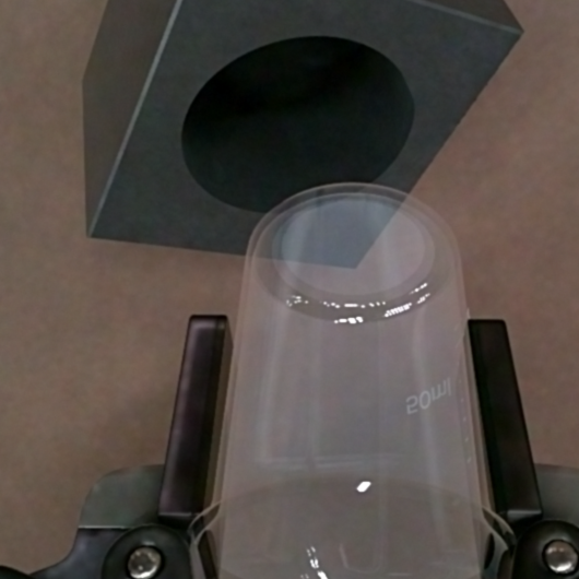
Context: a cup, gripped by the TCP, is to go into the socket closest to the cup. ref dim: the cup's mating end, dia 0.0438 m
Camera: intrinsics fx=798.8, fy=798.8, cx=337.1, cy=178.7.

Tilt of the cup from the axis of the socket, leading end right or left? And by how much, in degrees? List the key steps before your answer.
Leading end at (353, 248)
50 mm back along its center line: (350, 481)
If it were straight, that would be at (426, 479)
The difference has a component of 73.0 px left
At about 6.08 px/mm, that's 73.0 / 6.08 = 12.0 mm
Its rear end leans asin(12.0 / 50) = 14° that way, so its leading end points right
Final answer: right, 14°
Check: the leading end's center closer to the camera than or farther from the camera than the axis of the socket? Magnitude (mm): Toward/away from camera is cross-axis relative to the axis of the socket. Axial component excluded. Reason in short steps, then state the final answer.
Leading end at (353, 248), socket at (301, 133)
Gap along the axis ≈ 18.0 mm
Pushed straight in, it lands at (333, 187)
Its miss has a component of 60.3 px farther from the camera
Scale that way ≈ 3.22 px/mm
Offset = 60.3 / 3.22 = 18.7 mm
Final answer: farther, 18.7 mm
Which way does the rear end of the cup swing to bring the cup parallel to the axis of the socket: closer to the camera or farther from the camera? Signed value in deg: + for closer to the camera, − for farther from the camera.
-5
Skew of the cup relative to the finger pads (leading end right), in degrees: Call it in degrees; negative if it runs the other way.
1
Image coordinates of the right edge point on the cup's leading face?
(452, 237)
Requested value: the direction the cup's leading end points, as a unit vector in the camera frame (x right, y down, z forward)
[0.02, -0.70, 0.72]
